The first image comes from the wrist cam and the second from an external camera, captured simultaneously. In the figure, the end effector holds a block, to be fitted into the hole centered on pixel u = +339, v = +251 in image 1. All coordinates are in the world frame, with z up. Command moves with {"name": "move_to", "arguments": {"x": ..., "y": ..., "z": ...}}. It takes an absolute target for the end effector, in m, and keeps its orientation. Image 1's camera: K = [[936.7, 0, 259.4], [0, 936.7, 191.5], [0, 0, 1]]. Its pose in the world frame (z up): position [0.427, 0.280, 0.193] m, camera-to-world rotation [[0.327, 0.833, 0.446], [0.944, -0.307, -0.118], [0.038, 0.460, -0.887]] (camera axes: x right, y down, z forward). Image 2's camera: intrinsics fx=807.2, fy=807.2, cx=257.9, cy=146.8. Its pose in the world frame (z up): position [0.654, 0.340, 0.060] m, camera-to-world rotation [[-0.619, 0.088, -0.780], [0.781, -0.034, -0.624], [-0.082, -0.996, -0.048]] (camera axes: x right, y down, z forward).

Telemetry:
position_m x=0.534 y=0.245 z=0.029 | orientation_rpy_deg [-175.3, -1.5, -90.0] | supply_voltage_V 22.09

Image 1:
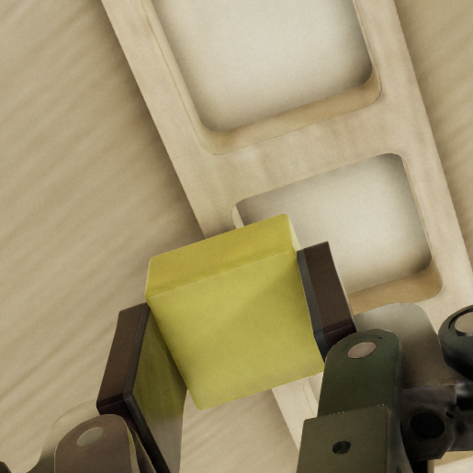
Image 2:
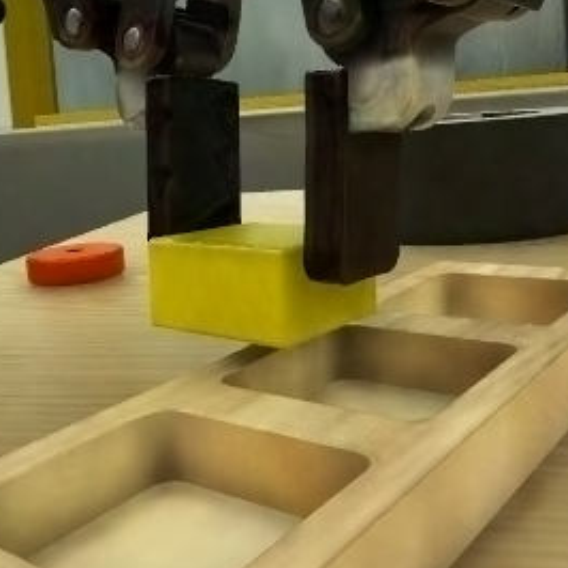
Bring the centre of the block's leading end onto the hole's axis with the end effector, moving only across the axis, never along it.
{"name": "move_to", "arguments": {"x": 0.534, "y": 0.268, "z": 0.029}}
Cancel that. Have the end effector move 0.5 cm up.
{"name": "move_to", "arguments": {"x": 0.534, "y": 0.245, "z": 0.034}}
